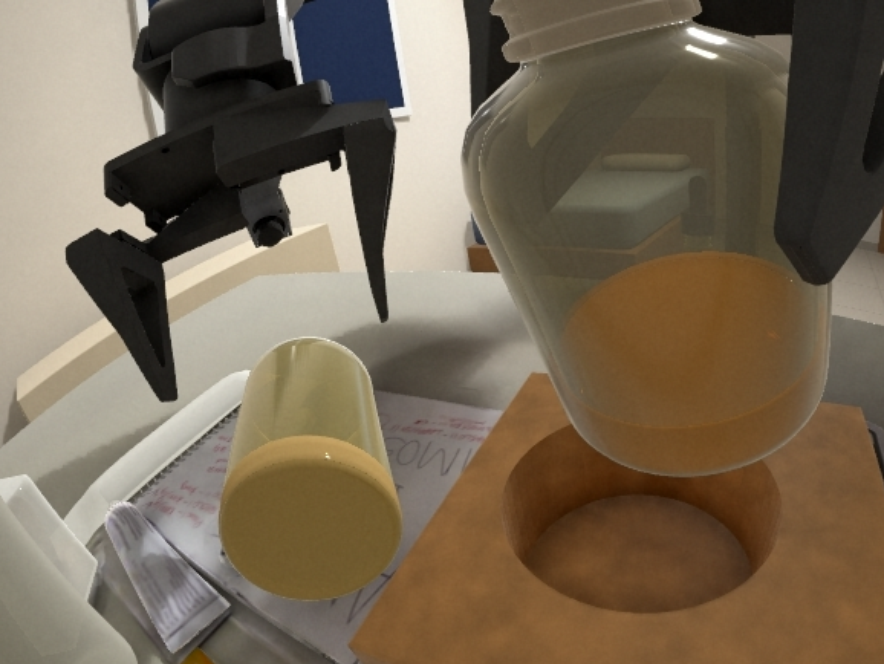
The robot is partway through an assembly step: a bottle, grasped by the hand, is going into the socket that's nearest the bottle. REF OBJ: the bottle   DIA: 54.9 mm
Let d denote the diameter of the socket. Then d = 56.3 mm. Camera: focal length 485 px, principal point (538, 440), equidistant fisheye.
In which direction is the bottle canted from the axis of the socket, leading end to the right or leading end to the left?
right

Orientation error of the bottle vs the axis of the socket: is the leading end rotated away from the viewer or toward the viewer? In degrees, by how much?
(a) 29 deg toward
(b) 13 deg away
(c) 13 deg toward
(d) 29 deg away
b

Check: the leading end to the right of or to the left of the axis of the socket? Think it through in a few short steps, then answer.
Leading end at (693, 374), socket at (642, 491)
Gap along the axis ≈ 16.3 mm
Pushed straight in, it lands at (689, 437)
Its miss has a component of 42.7 px to the right
Scale that way ≈ 4.69 px/mm
Offset = 42.7 / 4.69 = 9.1 mm
Final answer: right

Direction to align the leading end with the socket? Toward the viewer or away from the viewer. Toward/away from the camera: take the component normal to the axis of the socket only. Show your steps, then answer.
Leading end at (693, 374), socket at (642, 491)
Gap along the axis ≈ 16.3 mm
Pushed straight in, it lands at (689, 437)
Its miss has a component of 56.7 px away from the viewer
Scale that way ≈ 3.06 px/mm
Offset = 56.7 / 3.06 = 18.5 mm
Final answer: toward
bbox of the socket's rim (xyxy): [501, 411, 782, 613]
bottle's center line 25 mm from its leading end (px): (673, 271)
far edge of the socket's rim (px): (651, 411)
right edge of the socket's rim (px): (781, 500)
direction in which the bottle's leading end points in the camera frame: [0.35, 0.63, 0.69]
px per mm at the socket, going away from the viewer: 3.5
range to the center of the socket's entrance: 9.7 cm
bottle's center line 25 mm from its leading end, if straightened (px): (698, 257)
